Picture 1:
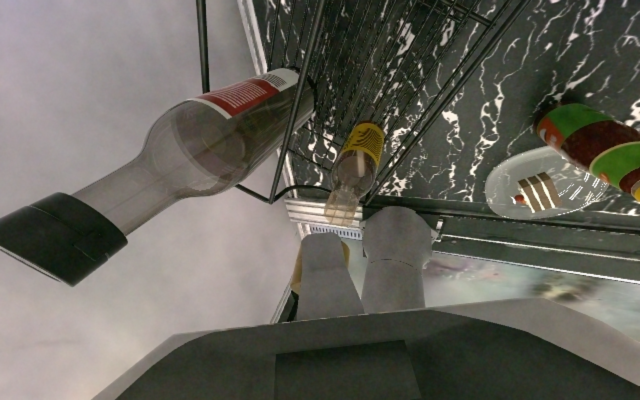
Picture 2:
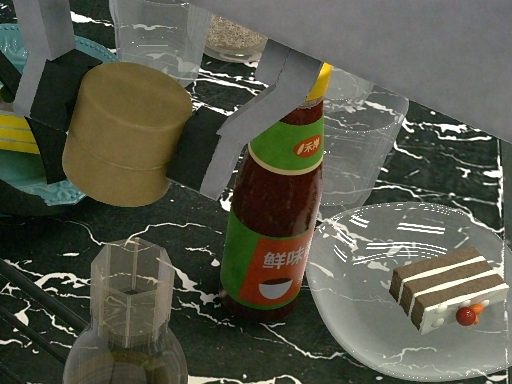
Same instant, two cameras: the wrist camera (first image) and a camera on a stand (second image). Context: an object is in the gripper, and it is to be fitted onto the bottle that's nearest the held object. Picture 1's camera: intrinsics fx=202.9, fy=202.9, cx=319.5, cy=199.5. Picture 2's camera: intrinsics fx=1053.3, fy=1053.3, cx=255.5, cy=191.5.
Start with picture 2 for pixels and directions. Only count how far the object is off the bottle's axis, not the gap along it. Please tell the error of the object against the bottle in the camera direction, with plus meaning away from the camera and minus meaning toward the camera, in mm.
+2.8 mm
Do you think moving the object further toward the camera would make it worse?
No
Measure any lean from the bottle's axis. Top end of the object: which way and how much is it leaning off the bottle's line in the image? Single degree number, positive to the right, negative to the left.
10°
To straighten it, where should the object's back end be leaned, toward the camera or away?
It should be leaned toward the camera.
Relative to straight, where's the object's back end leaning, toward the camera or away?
It's leaning away from the camera.
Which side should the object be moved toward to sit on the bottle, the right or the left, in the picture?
right
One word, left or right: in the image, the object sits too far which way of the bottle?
left
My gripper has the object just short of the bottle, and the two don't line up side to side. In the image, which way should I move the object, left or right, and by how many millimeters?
Right, 6.1 mm
